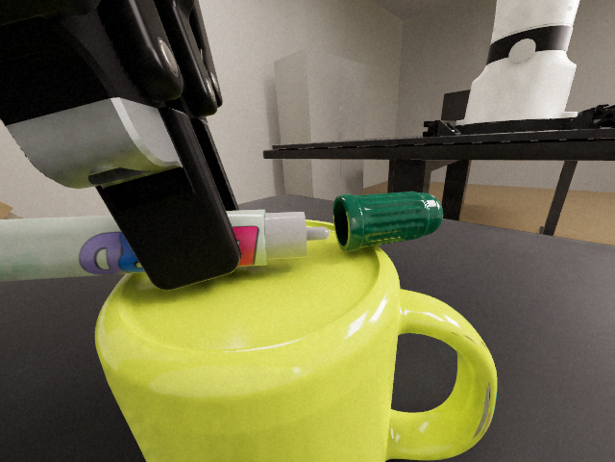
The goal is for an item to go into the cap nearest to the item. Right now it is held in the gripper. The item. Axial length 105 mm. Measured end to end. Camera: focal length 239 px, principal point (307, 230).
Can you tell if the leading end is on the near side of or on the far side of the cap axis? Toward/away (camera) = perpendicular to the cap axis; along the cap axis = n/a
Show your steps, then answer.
Leading end at (329, 233), cap at (340, 223)
Gap along the axis ≈ 5.4 mm
Pushed straight in, it lands at (346, 231)
Its miss has a component of 5.2 px to the near side
Scale that way ≈ 0.93 px/mm
Offset = 5.2 / 0.93 = 5.6 mm
Answer: near side
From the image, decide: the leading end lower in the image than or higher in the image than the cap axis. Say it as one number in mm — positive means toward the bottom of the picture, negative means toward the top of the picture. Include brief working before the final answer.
Leading end at (329, 233), cap at (340, 223)
Gap along the axis ≈ 5.4 mm
Pushed straight in, it lands at (346, 231)
Its miss has a component of 8.2 px toward the bottom of the picture
Scale that way ≈ 3.17 px/mm
Offset = 8.2 / 3.17 = 2.6 mm
Answer: 2.6
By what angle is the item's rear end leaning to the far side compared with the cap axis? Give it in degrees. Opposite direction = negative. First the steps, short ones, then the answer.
Leading end at (329, 233)
50 mm back along its center line: (153, 242)
If it were straight, that would be at (150, 254)
The difference has a component of 3.6 px to the far side
At about 1.84 px/mm, that's 3.6 / 1.84 = 2.0 mm
Its rear end leans asin(2.0 / 50) = 2° that way, so its leading end points to the near side
Answer: 2
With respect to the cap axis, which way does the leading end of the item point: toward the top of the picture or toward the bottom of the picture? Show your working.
Leading end at (329, 233)
50 mm back along its center line: (153, 242)
If it were straight, that would be at (150, 254)
The difference has a component of 12.2 px toward the top of the picture
At about 3.64 px/mm, that's 12.2 / 3.64 = 3.4 mm
Its rear end leans asin(3.4 / 50) = 4° that way, so its leading end points toward the bottom of the picture
Answer: down
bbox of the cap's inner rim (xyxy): [334, 201, 348, 246]
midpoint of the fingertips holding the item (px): (211, 258)
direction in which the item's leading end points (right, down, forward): [0.99, -0.05, 0.10]
